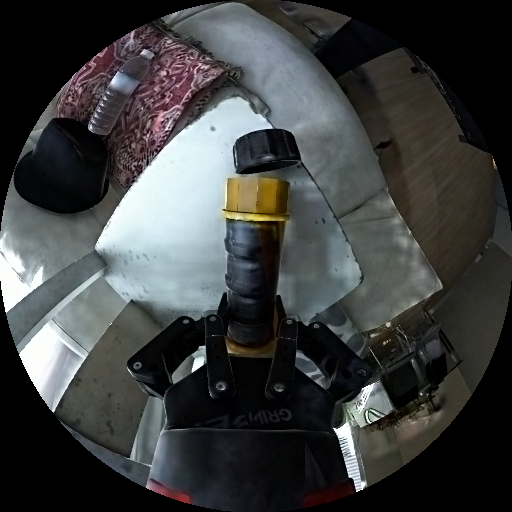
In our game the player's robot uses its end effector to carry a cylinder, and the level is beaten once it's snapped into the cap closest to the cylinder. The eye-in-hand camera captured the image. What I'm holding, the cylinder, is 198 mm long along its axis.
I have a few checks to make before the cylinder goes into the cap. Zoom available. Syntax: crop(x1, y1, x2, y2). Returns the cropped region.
crop(140, 90, 430, 380)
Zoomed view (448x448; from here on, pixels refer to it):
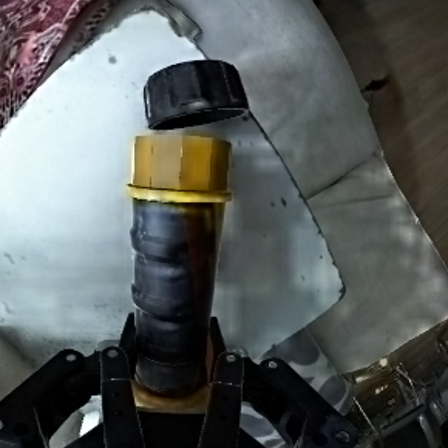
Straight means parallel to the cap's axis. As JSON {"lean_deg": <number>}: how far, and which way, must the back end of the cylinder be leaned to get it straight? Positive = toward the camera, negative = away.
{"lean_deg": -1.6}
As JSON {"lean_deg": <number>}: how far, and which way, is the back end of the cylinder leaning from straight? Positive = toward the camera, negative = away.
{"lean_deg": 1.6}
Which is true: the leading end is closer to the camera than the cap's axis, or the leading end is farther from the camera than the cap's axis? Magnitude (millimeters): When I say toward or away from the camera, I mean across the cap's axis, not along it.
Unclear from this view: probably between 20.0 mm closer and 4.0 mm farther. I'd look again from closer, or from another side.
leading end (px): (182, 140)
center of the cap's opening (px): (198, 119)
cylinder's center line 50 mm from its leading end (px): (176, 243)
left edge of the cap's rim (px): (152, 128)
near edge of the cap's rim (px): (199, 112)
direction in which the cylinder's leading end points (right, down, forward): [0.06, -0.94, -0.33]
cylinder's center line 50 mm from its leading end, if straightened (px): (202, 241)
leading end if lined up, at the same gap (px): (202, 138)
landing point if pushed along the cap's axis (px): (178, 119)
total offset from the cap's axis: 16.1 mm
